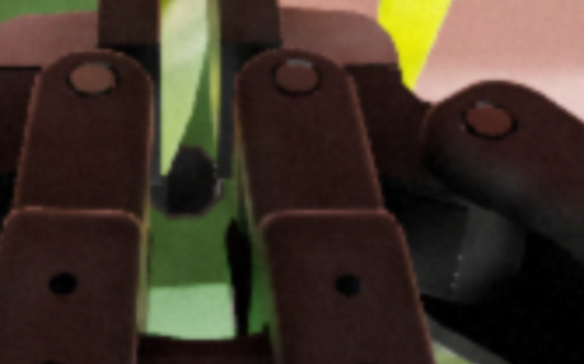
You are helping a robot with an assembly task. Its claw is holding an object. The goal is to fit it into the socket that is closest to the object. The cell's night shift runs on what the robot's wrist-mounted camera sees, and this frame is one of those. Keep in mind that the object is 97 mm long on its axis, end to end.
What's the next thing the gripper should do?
Tilt the object's tail end 12° towards the camera, pivoting on its leading end. Move the object 3.0 mm right. Then push it straight in.

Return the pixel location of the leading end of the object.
[162, 173]

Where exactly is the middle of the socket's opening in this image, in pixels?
[182, 181]

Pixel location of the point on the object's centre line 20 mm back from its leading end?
[167, 88]

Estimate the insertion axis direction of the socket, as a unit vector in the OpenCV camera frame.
[-0.01, 0.48, 0.88]

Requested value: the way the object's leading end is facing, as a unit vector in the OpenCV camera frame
[-0.03, 0.65, 0.76]

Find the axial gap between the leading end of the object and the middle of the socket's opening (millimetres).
1.9

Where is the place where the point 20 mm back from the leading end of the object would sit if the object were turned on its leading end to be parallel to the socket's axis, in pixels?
[163, 112]

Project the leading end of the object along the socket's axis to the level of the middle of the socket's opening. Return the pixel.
[162, 178]

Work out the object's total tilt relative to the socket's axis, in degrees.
12
